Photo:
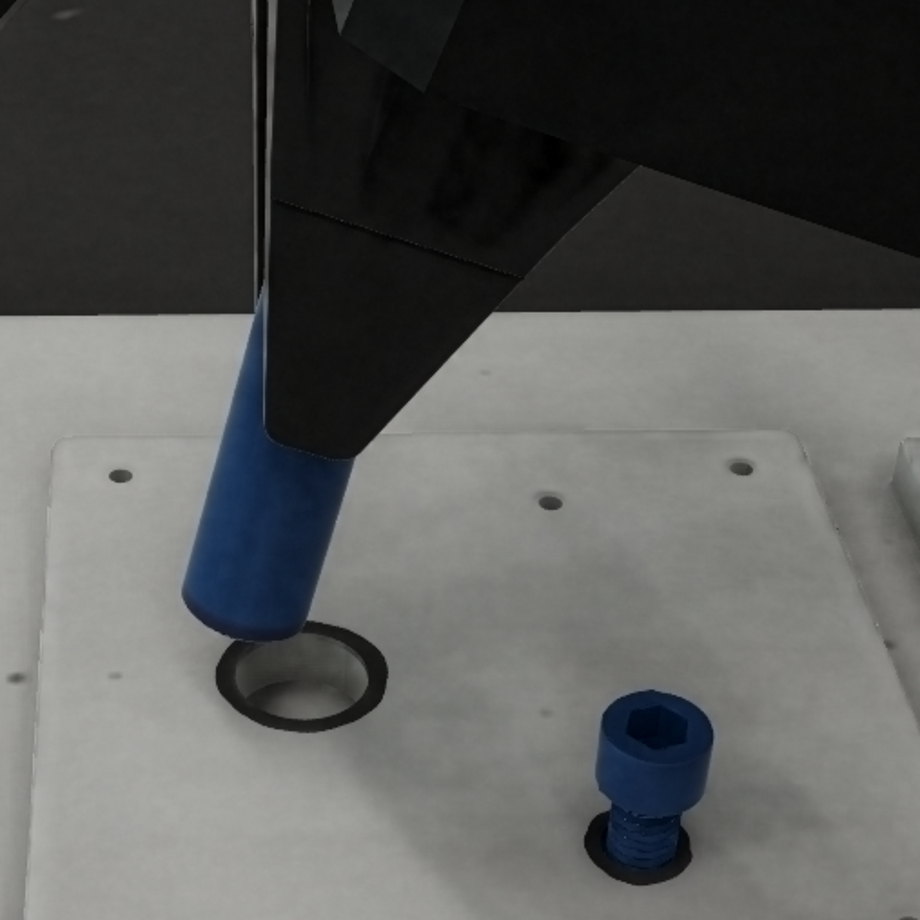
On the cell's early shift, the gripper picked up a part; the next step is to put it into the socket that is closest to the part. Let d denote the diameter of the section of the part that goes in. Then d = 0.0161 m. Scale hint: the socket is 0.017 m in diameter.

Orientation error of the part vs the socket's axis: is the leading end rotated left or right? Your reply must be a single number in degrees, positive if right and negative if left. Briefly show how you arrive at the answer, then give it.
Leading end at [243, 606]
20 mm back along its center line: [282, 471]
If it were straight, that would be at [245, 474]
The difference has a component of 37.1 px right
At about 8.38 px/mm, that's 37.1 / 8.38 = 4.4 mm
Its top leans asin(4.4 / 20) = 13° that way, so its leading end points left
So: -13

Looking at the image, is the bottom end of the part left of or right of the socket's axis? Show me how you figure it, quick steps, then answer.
Leading end at [243, 606], socket at [301, 675]
Gap along the axis ≈ 13.0 mm
Pushed straight in, it lands at [242, 686]
Its miss has a component of 59.2 px left
Scale that way ≈ 7.84 px/mm
Offset = 59.2 / 7.84 = 7.6 mm
So: Left

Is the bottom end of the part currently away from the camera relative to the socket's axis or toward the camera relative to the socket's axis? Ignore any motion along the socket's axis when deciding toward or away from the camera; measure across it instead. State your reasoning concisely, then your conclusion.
Leading end at [243, 606], socket at [301, 675]
Gap along the axis ≈ 13.0 mm
Pushed straight in, it lands at [242, 686]
Its miss has a component of 12.6 px toward the camera
Scale that way ≈ 5.11 px/mm
Offset = 12.6 / 5.11 = 2.5 mm
So: Toward

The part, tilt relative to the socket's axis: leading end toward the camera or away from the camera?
Toward

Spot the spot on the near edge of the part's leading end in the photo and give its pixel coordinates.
[242, 643]

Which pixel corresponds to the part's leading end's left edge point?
[180, 592]

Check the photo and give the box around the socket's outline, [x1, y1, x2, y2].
[235, 633, 368, 719]

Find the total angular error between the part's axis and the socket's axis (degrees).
14
